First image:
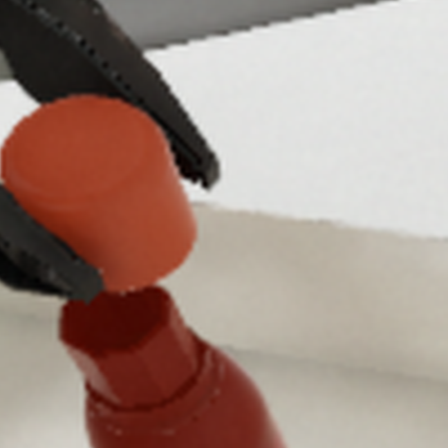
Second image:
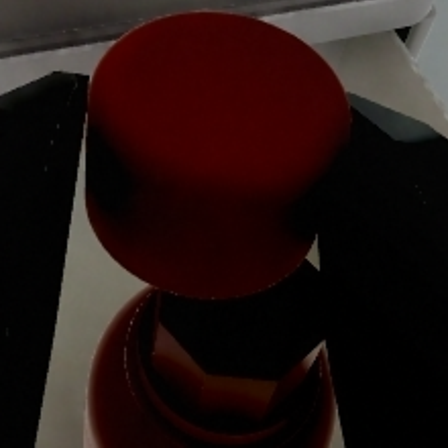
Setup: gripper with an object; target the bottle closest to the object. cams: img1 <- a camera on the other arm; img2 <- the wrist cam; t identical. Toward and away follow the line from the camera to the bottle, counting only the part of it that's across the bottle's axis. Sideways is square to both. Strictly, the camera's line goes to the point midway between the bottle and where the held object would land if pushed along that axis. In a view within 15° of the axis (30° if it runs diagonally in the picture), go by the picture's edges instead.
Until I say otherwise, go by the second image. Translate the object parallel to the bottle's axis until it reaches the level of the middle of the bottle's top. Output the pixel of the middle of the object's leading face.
[188, 261]

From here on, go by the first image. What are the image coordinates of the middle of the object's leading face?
[121, 235]

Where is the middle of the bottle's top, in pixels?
[114, 315]

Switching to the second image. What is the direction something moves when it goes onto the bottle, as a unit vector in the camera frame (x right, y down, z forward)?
[-0.08, 0.66, 0.75]

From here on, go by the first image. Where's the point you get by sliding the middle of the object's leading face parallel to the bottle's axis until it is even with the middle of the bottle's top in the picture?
[156, 299]

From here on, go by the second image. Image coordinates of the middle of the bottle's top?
[243, 295]

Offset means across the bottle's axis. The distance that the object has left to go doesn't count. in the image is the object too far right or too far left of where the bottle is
too far left

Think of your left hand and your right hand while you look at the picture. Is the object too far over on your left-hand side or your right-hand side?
It's too far over on the left-hand side.

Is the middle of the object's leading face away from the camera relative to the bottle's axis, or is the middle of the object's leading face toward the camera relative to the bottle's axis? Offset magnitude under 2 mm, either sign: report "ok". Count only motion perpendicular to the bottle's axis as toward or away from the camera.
away

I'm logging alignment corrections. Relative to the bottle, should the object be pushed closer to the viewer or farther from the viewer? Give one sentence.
It should be pushed closer to the viewer.

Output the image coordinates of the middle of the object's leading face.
[202, 197]

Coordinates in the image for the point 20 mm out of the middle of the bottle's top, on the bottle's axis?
[268, 220]

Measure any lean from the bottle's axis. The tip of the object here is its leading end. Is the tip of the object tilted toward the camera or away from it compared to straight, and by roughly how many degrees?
Toward the camera, 5°

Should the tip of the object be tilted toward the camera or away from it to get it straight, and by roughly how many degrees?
Away from the camera, 5°

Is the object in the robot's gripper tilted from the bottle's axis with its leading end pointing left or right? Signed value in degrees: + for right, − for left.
1

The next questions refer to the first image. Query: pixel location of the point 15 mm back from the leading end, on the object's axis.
[90, 171]
